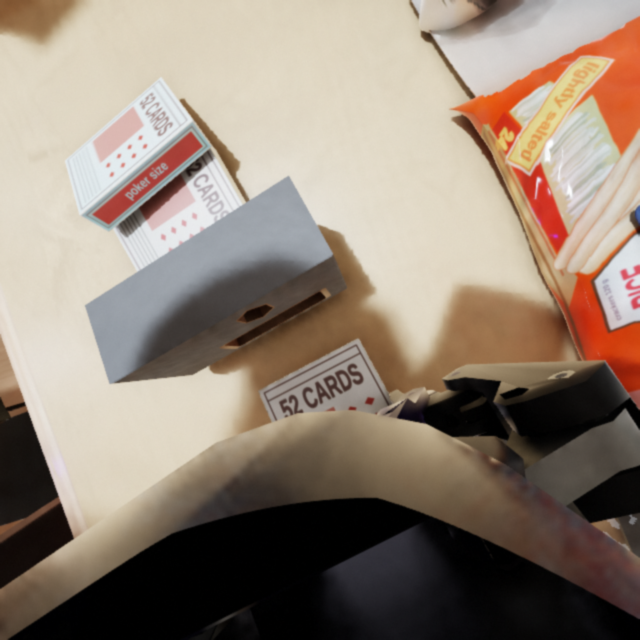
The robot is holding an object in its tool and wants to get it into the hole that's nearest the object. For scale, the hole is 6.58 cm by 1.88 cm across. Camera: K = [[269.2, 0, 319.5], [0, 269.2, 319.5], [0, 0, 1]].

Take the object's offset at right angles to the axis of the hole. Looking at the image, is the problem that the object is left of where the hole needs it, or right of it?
It's right of it.

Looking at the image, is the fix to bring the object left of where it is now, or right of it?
The fix is to bring it left.
